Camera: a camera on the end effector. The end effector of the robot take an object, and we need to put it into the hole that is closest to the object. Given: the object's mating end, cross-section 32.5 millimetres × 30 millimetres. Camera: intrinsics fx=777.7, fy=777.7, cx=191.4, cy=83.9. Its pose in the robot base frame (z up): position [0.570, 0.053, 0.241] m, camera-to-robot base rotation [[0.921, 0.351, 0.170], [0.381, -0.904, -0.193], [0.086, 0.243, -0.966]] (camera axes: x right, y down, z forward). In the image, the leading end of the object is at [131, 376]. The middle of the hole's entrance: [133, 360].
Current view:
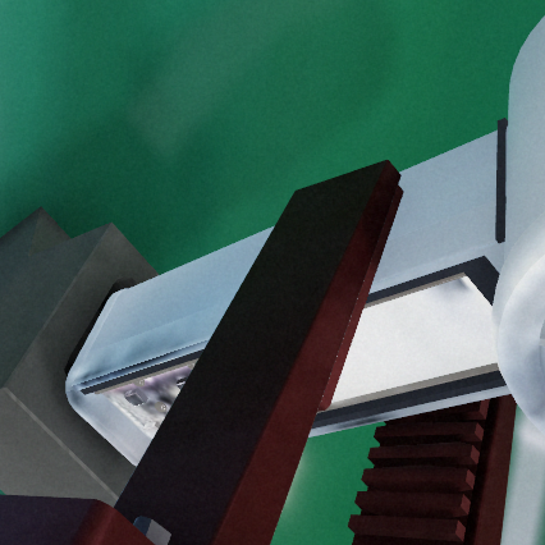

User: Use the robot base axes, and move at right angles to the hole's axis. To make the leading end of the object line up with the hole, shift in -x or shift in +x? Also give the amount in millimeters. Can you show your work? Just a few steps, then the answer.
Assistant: Move down in the image ≈ -3.5 mm, along [0.46, -0.69, 0.55]
Move away from the camera ≈ 5.4 mm, along [0.79, 0.03, -0.62]
x: -3.5 × 0.46 + 5.4 × 0.79 = 2.7 mm
Final answer: +x, 2.7 mm
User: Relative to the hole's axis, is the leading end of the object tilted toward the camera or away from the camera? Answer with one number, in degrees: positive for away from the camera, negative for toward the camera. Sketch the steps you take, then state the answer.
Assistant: Leading end at [131, 376]
50 mm back along its center line: [296, 322]
If it were straight, that would be at [298, 339]
The difference has a component of 2.9 px away from the camera
At about 3.07 px/mm, that's 2.9 / 3.07 = 0.9 mm
Its back end leans asin(0.9 / 50) = 1° that way, so its leading end points toward the camera
Final answer: -1
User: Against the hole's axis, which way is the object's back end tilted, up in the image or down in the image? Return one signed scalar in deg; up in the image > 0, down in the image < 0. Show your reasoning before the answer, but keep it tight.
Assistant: Leading end at [131, 376]
50 mm back along its center line: [296, 322]
If it were straight, that would be at [298, 339]
The difference has a component of 17.7 px up in the image
At about 5.41 px/mm, that's 17.7 / 5.41 = 3.3 mm
Its back end leans asin(3.3 / 50) = 4° that way, so its leading end points down in the image
Final answer: 4
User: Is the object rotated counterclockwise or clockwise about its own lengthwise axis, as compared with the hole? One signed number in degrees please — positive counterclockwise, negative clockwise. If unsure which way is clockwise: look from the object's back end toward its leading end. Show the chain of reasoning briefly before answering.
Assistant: Across its leading end, its midline runs from [87, 334] to [172, 417]
Matched to the hole, that would run from [88, 333] to [172, 417]
So it's rolled about 1° counterclockwise
Final answer: 1
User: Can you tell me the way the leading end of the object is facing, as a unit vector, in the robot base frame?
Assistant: [-0.39, -0.76, -0.51]
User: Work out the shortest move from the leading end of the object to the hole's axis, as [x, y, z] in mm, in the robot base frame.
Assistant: [2.6, 2.6, -5.2]
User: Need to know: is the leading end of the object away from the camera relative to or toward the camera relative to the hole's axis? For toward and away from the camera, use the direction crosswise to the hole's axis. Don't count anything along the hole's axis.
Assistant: Toward
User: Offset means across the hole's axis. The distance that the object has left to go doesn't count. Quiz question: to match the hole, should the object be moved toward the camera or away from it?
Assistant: Away from it
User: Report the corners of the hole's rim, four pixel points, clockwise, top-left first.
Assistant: [123, 267], [197, 347], [145, 462], [58, 374]
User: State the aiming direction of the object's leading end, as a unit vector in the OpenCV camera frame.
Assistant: [-0.70, 0.43, 0.57]
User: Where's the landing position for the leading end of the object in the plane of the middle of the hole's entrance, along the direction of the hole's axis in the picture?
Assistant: [119, 379]
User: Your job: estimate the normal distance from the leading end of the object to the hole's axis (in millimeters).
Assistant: 6.4 mm
